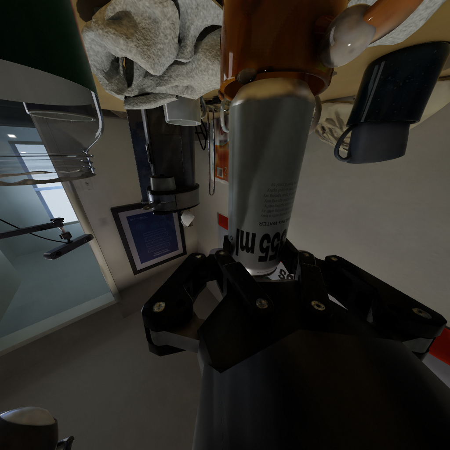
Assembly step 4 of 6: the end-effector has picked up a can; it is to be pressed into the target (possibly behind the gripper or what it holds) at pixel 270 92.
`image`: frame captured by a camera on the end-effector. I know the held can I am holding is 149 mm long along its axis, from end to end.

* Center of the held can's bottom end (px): (271, 90)
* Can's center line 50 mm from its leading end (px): (263, 167)
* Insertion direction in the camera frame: [0.01, -0.90, -0.44]
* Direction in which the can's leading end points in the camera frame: [0.00, -0.89, -0.45]
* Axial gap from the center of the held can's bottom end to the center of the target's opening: 0.7 cm
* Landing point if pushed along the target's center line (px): (273, 77)
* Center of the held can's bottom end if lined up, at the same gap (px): (269, 102)
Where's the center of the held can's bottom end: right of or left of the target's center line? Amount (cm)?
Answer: Right, 0.1 cm
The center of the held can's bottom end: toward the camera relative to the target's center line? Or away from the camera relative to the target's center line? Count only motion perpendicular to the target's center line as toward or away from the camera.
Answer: Toward
